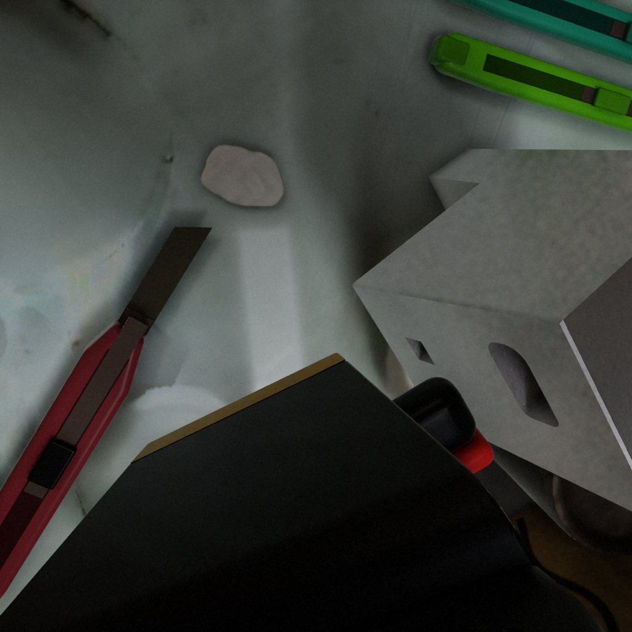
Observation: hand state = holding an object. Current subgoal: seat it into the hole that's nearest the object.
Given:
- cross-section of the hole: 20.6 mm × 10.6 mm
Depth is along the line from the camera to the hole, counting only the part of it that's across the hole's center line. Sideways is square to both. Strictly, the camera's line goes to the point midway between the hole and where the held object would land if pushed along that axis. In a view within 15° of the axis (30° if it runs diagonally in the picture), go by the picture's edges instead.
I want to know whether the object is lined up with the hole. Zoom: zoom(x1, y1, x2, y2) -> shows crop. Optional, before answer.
zoom(400, 290, 620, 510)
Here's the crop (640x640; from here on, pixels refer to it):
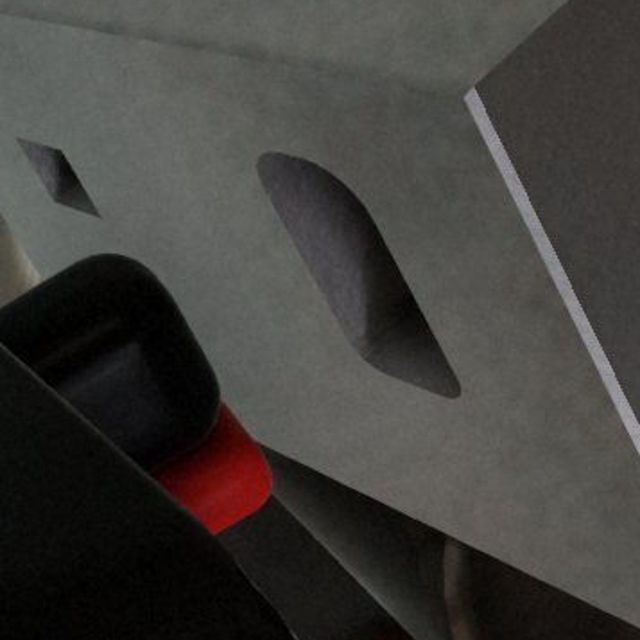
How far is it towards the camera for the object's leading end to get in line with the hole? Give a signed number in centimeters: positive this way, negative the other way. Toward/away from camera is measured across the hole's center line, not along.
0.02
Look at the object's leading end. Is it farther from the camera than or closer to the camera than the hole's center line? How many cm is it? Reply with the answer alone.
Farther, 0.02 cm
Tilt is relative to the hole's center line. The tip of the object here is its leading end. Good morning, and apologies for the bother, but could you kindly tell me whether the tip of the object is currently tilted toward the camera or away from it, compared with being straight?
Toward
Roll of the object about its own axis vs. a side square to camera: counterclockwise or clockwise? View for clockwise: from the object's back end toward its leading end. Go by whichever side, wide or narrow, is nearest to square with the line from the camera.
Clockwise
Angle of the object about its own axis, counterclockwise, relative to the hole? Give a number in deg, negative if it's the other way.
-1.3
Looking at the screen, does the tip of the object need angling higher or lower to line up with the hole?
Higher
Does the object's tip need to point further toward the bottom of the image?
No
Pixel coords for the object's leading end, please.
[207, 361]
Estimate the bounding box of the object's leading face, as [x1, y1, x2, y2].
[137, 243, 285, 489]
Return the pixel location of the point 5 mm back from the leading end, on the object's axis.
[142, 399]
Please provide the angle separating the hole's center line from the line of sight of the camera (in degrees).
66.0 degrees
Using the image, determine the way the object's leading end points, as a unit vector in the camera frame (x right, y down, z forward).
[0.85, -0.52, -0.06]
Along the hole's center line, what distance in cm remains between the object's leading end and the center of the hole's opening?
1.18 cm
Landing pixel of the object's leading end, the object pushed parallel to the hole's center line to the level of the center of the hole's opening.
[328, 250]
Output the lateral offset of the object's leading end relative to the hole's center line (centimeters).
0.23 cm
